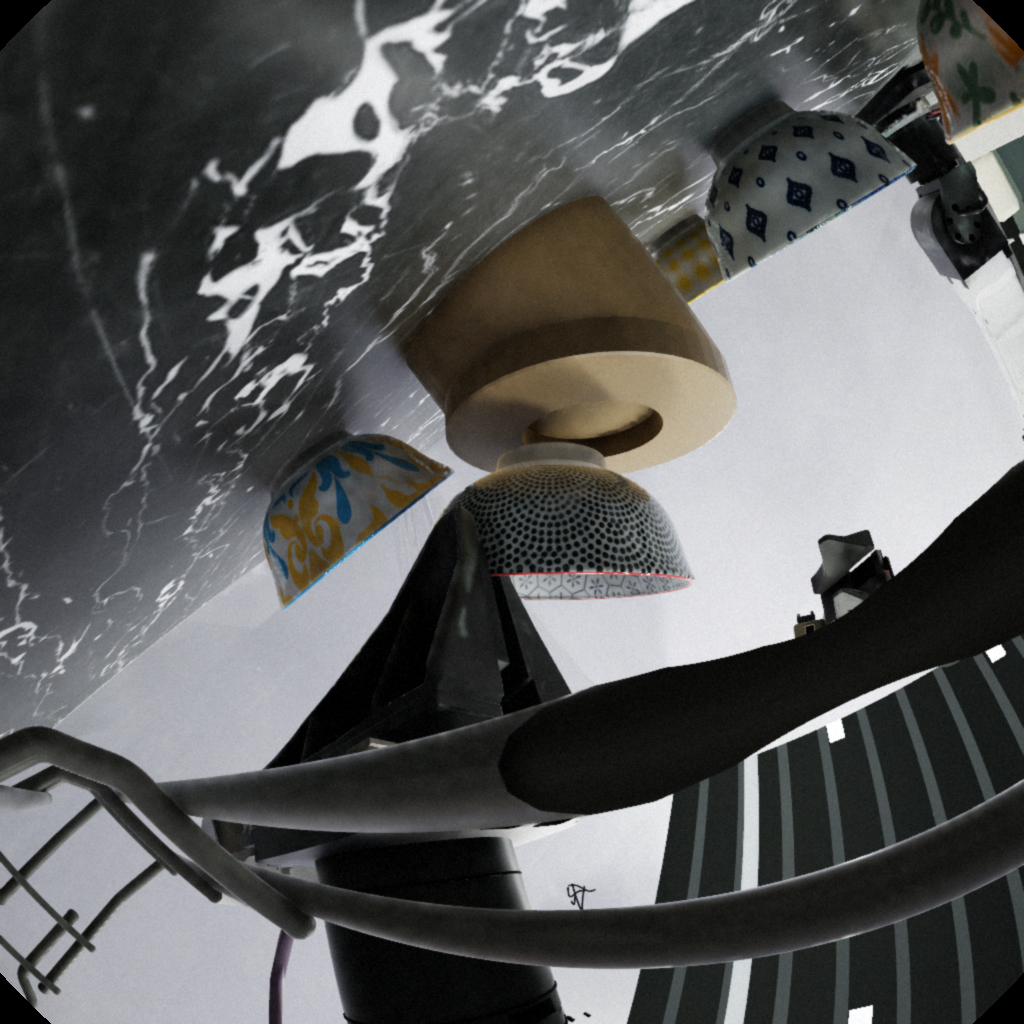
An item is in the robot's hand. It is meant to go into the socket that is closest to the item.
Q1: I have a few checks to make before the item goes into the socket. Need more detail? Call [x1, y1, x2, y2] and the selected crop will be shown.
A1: [340, 290, 730, 680]
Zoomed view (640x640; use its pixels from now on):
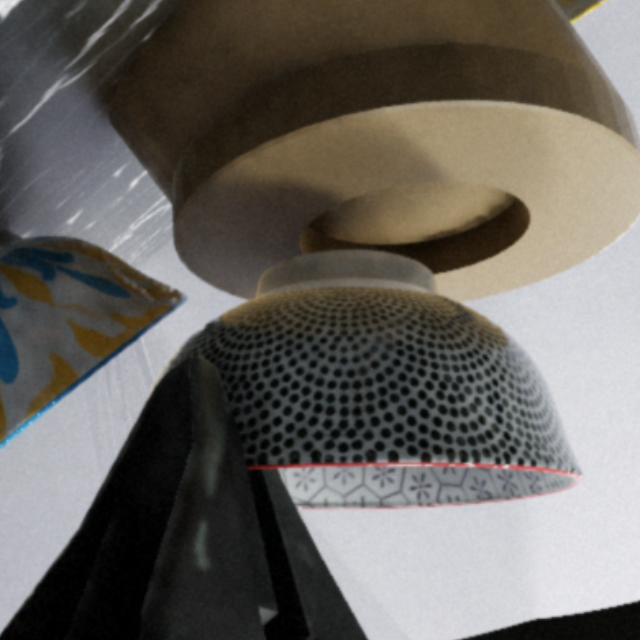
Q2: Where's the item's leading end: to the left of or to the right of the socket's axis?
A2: Left
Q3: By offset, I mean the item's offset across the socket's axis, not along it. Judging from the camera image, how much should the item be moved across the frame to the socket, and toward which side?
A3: 20.3 mm toward the right
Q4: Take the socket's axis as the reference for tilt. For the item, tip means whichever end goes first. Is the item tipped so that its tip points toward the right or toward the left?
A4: Its tip points toward the right.
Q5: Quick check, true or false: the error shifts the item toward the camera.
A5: False
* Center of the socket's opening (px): (416, 236)
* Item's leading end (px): (347, 282)
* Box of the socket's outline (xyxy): [300, 181, 530, 278]
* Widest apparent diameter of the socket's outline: 232 px
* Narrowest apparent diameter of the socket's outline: 93 px
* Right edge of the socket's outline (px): (529, 224)
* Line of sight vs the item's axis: 69°
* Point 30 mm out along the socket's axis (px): (430, 341)
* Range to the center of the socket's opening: 21.5 cm
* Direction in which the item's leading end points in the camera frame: [0.01, -0.97, 0.25]
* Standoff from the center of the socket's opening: 9.9 mm
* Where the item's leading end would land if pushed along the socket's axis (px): (343, 249)
